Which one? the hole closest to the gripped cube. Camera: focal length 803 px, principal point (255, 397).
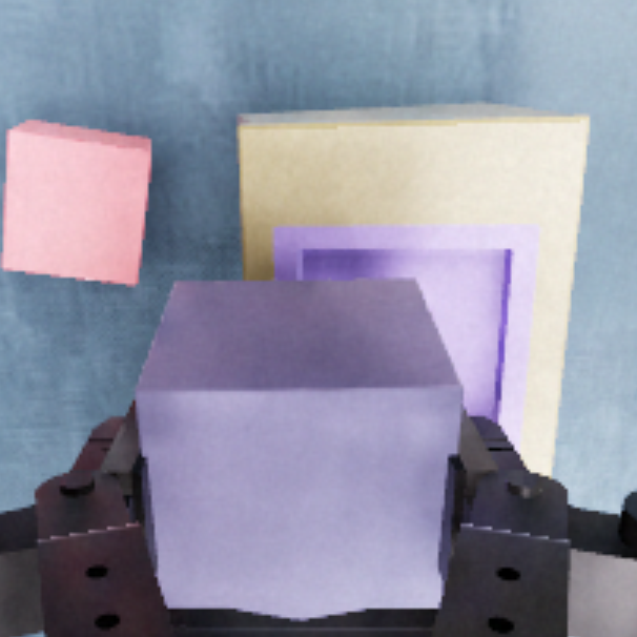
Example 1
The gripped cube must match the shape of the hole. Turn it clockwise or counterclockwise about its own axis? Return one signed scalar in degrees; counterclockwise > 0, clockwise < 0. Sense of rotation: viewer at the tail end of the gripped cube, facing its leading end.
1.0
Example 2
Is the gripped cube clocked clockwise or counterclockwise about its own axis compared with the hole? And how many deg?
1.0 deg clockwise
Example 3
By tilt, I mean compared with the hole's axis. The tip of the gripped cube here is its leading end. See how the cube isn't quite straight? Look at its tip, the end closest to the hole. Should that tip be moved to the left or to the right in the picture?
Right
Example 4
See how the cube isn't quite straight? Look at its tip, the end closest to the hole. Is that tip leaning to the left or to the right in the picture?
Left
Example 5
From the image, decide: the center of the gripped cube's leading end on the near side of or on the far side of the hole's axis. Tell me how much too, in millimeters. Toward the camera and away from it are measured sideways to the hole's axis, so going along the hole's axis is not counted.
3.5 mm to the far side
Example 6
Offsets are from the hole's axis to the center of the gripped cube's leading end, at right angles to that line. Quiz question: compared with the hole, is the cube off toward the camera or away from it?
Away from it
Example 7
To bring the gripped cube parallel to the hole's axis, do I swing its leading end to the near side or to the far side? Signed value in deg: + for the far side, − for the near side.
5.9
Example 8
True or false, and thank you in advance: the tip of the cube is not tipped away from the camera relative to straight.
True
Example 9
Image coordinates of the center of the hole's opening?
(398, 351)
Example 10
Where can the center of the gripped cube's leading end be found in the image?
(295, 387)
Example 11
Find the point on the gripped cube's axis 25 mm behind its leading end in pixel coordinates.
(296, 445)
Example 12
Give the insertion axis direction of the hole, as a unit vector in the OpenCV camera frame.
[0.17, -0.35, 0.92]
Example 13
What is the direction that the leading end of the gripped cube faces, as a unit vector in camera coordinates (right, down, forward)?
[0.03, -0.46, 0.89]
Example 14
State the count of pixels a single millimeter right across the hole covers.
4.1
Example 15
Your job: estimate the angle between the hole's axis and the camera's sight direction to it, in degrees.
17.1
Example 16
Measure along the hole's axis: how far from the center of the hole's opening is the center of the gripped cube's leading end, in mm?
Hard to tell at this size: probably 17 to 38 mm. A closer look would help.
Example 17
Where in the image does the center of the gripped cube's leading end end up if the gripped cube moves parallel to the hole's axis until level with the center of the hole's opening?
(309, 349)
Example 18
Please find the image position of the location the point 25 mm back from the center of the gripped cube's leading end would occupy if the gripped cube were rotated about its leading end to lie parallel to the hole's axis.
(279, 431)
